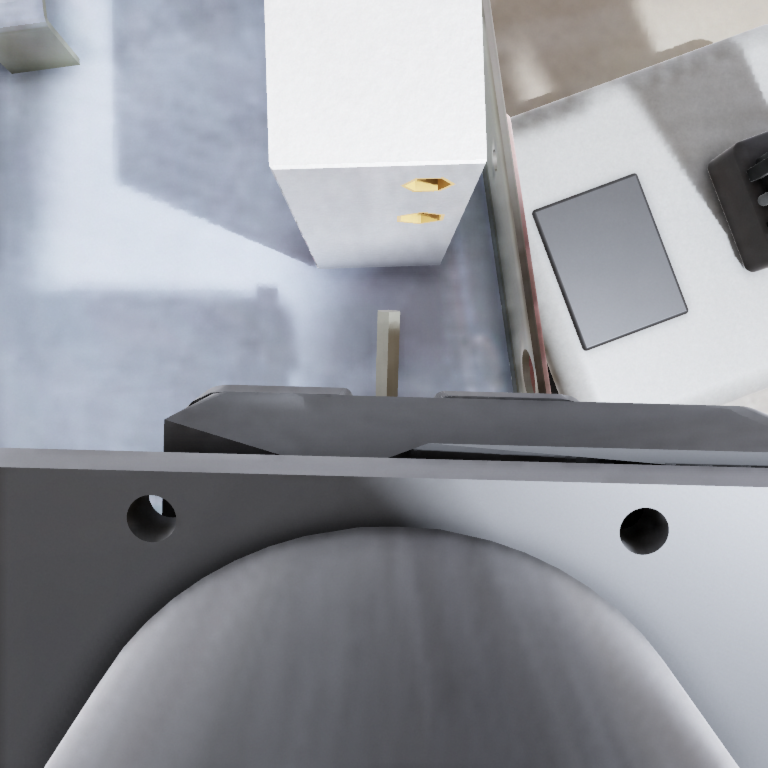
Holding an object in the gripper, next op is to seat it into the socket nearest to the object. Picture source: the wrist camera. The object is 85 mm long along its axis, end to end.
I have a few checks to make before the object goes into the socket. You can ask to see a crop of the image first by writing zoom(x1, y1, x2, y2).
zoom(270, 200, 510, 440)
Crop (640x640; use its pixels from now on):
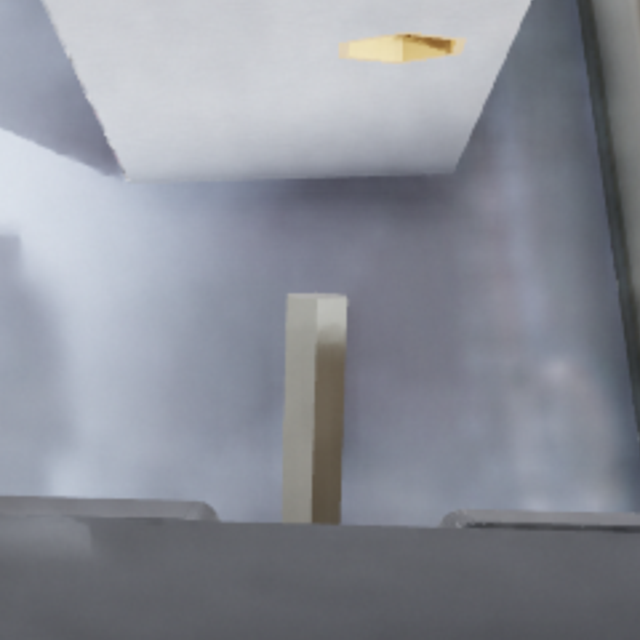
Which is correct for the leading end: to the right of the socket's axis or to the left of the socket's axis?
left
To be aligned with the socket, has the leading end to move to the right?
yes
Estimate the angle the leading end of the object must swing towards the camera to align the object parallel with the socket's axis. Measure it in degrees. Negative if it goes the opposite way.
-12
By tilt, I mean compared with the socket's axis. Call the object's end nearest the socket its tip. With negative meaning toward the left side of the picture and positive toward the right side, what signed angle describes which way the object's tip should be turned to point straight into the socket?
-5°
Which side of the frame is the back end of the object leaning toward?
Left
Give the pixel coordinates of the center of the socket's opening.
[401, 48]
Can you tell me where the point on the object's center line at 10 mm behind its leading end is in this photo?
[311, 421]
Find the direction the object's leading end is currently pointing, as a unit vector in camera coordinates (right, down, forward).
[0.04, -0.98, -0.19]
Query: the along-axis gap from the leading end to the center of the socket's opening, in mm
20 mm
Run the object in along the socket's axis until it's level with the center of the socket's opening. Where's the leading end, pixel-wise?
[309, 46]
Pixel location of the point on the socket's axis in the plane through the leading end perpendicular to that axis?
[409, 295]
